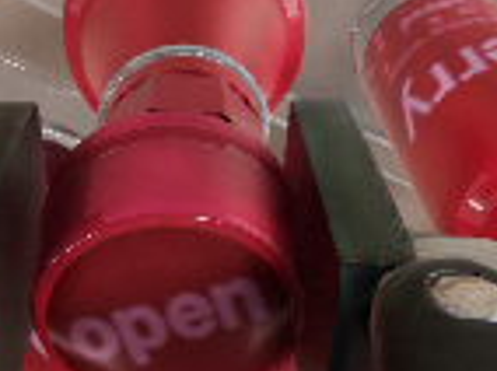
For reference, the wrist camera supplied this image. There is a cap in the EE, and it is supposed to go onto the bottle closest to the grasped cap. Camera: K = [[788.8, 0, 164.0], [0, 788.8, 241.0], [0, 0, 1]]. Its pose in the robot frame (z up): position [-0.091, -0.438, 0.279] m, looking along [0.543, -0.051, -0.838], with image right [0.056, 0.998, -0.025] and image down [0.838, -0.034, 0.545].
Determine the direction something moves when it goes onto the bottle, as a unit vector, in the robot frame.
[0.00, 0.00, -1.00]

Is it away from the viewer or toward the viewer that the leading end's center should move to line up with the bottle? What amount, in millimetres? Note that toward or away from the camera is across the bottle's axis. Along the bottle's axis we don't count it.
3 mm away

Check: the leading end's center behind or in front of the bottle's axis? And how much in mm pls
3 mm in front

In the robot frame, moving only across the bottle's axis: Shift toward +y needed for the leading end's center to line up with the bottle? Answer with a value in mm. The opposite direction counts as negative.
1

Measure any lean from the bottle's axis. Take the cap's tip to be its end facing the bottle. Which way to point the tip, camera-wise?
Away from the camera.

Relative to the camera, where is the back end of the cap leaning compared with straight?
Away from the camera

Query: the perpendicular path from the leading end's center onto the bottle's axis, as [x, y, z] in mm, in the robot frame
[3.1, 1.1, 0.0]

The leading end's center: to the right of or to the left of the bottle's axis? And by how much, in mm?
1 mm left

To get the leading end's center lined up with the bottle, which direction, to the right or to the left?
Right

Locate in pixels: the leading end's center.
(170, 222)

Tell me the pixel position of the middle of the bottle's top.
(181, 189)

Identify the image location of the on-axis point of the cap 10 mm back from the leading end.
(169, 277)

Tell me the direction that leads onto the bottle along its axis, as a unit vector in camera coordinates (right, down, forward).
[0.02, -0.55, 0.84]

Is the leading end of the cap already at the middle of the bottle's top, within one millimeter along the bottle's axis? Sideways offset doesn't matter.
No

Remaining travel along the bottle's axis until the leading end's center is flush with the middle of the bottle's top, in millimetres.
13 mm

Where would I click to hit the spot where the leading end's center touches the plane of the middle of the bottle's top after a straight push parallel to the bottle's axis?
(171, 168)

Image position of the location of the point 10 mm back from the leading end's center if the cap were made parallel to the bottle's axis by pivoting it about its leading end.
(168, 272)

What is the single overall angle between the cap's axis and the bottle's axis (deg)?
4
